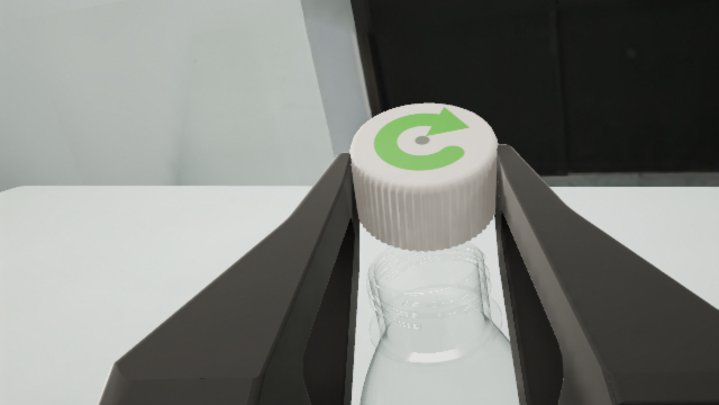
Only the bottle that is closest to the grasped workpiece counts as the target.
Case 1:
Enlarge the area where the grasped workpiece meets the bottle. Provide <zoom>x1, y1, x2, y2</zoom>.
<zoom>280, 70, 530, 320</zoom>
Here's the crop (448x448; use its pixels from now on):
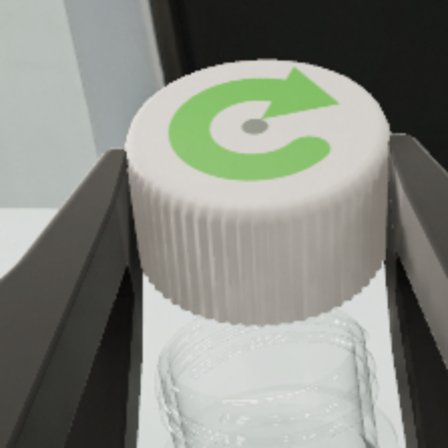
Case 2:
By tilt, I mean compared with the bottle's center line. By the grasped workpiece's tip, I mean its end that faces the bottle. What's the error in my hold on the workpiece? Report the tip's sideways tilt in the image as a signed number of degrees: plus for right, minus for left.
-4.4°
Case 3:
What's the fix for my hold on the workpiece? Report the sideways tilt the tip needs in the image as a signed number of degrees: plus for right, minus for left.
4.4°
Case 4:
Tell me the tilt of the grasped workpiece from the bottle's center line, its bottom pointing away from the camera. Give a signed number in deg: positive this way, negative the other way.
+17.1
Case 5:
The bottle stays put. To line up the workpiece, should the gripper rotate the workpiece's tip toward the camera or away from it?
Rotate the tip 17.1° toward the camera.
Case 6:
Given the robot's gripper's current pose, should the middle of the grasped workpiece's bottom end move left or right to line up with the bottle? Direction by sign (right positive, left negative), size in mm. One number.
-2.4
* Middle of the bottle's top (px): [259, 346]
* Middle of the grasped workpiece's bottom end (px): [260, 236]
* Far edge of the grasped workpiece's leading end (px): [250, 160]
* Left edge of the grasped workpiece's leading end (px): [136, 249]
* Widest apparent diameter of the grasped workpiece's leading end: 252 px
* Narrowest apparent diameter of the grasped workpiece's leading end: 166 px
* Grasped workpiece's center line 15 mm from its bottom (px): [255, 140]
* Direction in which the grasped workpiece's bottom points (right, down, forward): [0.11, 0.75, 0.65]
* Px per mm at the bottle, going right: 7.6
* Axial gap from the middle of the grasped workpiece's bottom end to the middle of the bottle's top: 15.6 mm
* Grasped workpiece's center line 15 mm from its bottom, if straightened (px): [243, 124]
